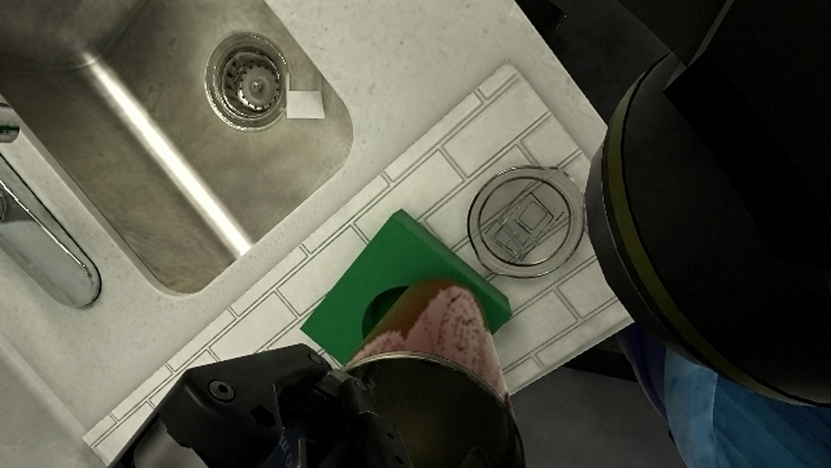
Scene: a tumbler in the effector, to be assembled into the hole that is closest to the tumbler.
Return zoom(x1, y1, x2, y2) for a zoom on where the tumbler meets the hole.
zoom(330, 128, 670, 468)
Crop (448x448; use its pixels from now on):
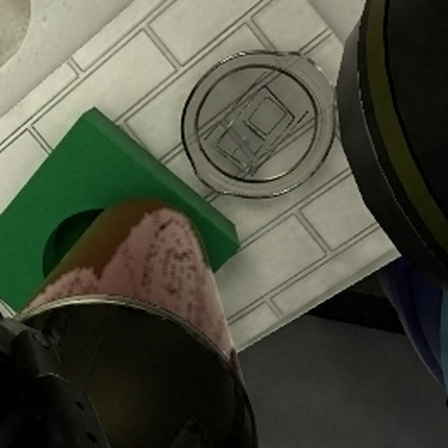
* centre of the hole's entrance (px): (102, 268)
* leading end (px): (144, 255)
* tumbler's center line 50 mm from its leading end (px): (135, 295)
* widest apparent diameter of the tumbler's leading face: 122 px
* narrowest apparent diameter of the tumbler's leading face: 113 px
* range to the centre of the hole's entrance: 30.8 cm
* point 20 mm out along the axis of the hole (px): (96, 283)
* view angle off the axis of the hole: 27 degrees
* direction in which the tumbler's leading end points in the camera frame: [0.14, -0.15, 0.98]
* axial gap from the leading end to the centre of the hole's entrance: 8.2 mm
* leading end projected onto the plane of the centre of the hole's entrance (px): (145, 249)
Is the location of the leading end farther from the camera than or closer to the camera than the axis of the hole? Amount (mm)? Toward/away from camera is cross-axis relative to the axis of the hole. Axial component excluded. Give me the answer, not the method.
closer, 19.6 mm
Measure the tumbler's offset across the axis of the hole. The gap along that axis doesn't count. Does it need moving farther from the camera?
Yes.
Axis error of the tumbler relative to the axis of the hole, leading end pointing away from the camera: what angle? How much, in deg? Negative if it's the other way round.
2
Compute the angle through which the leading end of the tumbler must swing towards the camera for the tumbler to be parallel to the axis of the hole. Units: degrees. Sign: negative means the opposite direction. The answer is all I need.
2
